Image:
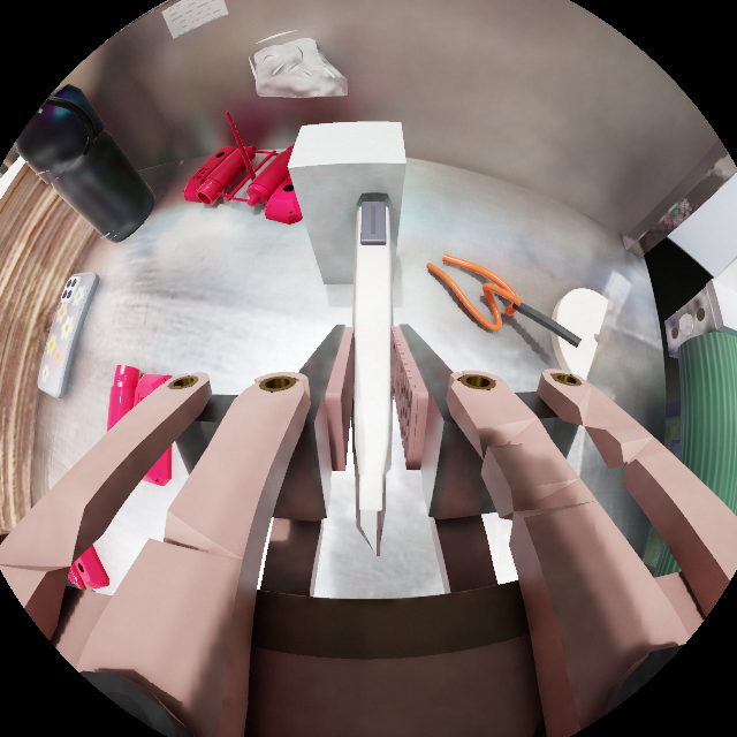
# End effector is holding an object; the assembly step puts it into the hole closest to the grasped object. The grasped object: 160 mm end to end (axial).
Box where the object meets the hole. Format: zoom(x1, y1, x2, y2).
zoom(310, 160, 460, 310)
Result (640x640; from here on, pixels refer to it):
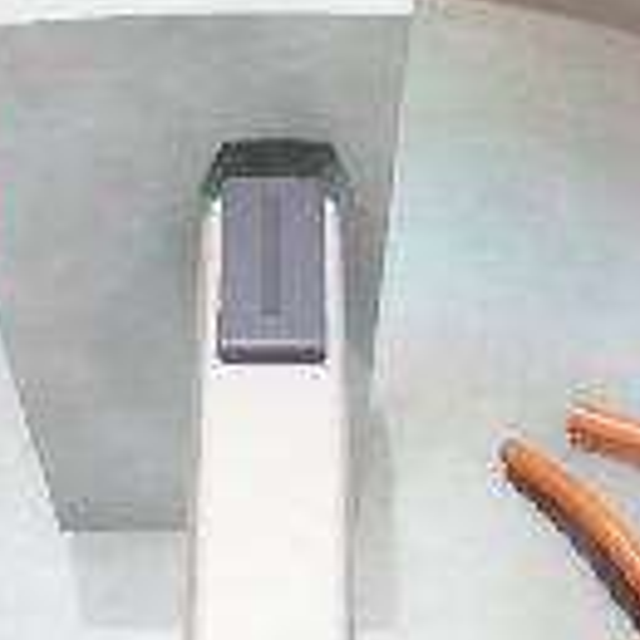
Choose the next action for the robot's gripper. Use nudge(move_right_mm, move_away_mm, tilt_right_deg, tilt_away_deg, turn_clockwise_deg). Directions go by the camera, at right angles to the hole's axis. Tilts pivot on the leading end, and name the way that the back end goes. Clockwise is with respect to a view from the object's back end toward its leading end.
nudge(0.6, -0.3, 0, 1, 0)
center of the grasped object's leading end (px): (270, 200)
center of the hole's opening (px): (275, 172)
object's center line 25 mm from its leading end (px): (269, 352)
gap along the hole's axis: 5 mm
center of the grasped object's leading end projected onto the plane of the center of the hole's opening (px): (271, 174)
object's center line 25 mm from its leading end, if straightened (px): (269, 355)
